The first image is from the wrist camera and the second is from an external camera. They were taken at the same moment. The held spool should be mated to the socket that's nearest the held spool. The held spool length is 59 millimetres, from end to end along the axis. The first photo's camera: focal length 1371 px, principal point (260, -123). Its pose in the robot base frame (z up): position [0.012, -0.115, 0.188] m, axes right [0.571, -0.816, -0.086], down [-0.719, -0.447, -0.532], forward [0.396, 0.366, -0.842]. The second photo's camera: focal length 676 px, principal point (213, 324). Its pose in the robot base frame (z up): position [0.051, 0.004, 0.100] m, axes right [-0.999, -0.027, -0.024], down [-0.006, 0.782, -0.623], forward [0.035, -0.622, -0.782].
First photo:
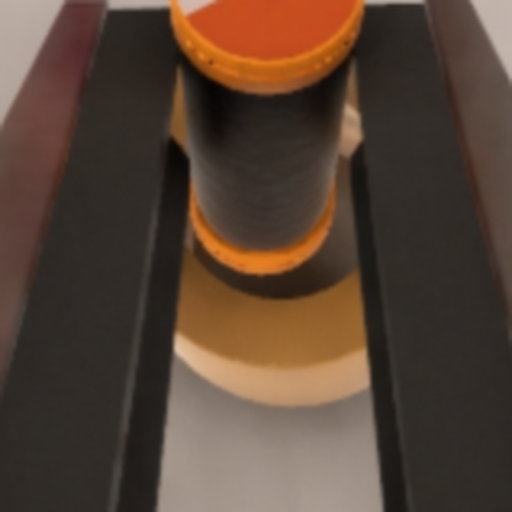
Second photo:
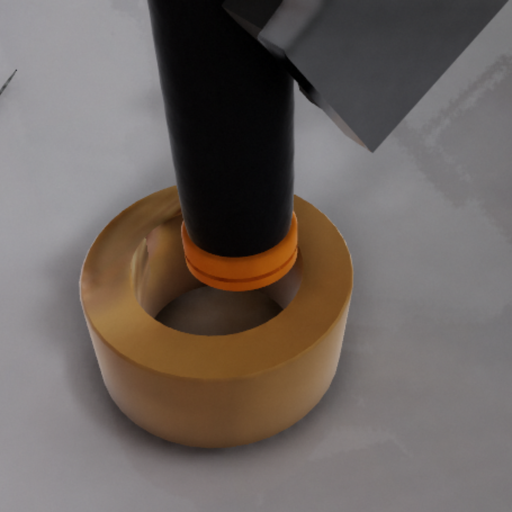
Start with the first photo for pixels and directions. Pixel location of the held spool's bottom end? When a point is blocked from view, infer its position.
(261, 204)

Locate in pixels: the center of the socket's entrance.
(279, 186)

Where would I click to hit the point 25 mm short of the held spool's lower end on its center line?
(263, 124)

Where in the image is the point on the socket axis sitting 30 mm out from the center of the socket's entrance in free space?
(258, 91)

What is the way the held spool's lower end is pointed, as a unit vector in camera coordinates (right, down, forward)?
[-0.01, 0.55, 0.84]

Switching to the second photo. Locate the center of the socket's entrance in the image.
(217, 267)

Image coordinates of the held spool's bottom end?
(241, 253)

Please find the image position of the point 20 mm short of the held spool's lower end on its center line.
(232, 143)

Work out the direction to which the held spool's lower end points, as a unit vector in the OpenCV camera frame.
[0.09, 0.67, 0.73]

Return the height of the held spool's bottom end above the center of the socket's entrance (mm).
3

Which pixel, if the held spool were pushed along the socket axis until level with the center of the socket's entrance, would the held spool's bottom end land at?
(241, 265)

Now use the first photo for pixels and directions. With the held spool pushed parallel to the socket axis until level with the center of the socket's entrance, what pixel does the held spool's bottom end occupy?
(263, 212)

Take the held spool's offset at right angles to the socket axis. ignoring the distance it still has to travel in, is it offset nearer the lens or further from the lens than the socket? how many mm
nearer the lens, 3 mm

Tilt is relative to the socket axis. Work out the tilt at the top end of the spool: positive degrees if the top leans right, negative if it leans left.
+5°

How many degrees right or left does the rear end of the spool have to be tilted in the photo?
5° left.
